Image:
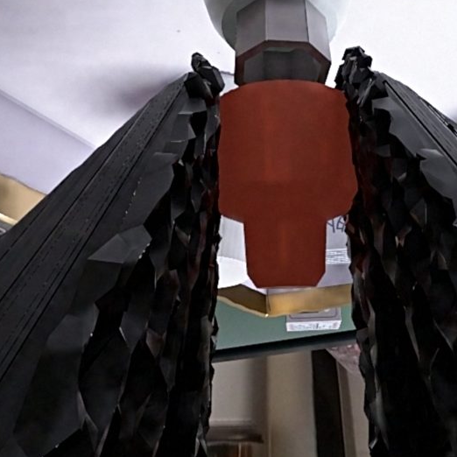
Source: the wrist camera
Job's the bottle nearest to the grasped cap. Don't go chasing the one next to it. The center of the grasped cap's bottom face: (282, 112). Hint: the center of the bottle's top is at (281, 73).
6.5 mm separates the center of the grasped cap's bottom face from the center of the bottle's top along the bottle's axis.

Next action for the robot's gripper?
Tilt the grasped cap's back end 11° towards the camera, pivoting on its leading end. Then push it straight on.
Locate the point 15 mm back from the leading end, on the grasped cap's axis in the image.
(285, 230)
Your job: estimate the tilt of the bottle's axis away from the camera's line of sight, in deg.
50
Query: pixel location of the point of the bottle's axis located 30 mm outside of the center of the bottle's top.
(288, 307)
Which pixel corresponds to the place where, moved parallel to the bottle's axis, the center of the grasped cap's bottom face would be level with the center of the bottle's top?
(281, 74)
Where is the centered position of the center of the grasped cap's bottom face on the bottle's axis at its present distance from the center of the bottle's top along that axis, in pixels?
(282, 111)
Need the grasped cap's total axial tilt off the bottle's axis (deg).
11
